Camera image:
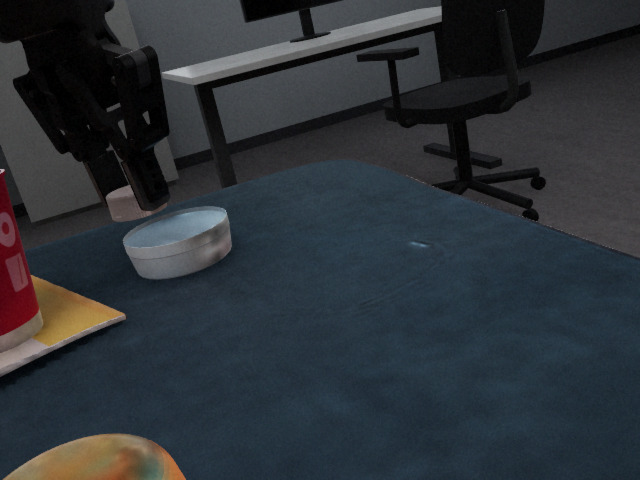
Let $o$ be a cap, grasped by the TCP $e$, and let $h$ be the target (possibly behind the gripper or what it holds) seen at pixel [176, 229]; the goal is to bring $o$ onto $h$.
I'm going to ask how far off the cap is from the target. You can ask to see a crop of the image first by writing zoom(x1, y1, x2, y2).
zoom(0, 110, 270, 380)
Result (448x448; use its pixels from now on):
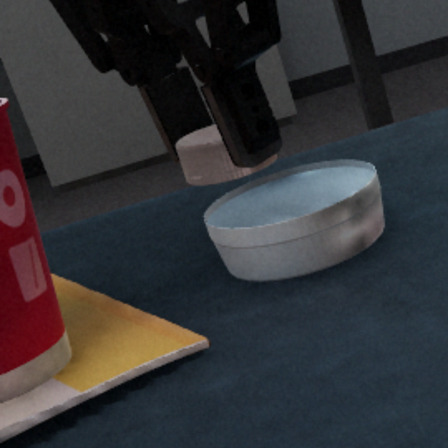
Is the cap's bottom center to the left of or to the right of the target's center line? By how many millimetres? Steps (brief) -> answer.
Bottom at [232, 168], target at [292, 198]
Gap along the axis ≈ 23.8 mm
Pushed straight on, it lands at [249, 219]
Its miss has a component of 47.8 px to the left
Scale that way ≈ 2.32 px/mm
Offset = 47.8 / 2.32 = 20.6 mm
Answer: Left, 20.6 mm
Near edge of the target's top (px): [302, 224]
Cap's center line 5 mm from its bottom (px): [229, 157]
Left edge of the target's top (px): [206, 224]
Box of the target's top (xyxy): [207, 166, 377, 235]
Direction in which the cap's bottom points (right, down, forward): [0.20, 0.92, 0.34]
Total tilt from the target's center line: 1°
